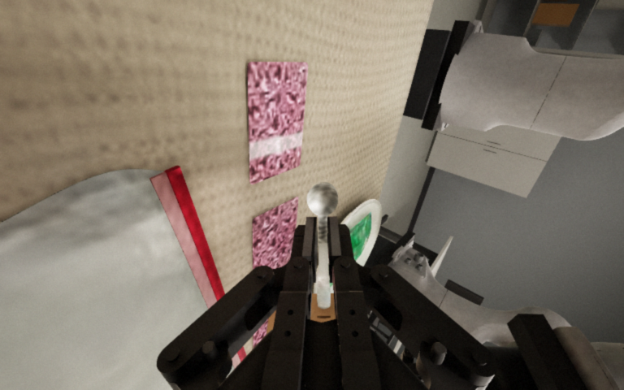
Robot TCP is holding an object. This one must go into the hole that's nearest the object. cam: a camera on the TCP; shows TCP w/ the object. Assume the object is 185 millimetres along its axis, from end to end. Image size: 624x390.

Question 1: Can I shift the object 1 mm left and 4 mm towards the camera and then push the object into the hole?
Not yet. Tilt the object's back end 6.6° away from the camera, pivoting on its leading end. Then make that move, and slide it straight in.
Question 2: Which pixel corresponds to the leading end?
[323, 308]
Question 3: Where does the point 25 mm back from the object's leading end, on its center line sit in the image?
[323, 298]
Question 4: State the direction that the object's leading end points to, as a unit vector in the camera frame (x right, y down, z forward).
[0.04, 0.67, 0.74]
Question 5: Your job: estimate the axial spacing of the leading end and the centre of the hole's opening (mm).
12
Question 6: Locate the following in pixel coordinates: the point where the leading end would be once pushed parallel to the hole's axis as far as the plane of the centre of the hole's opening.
[324, 313]
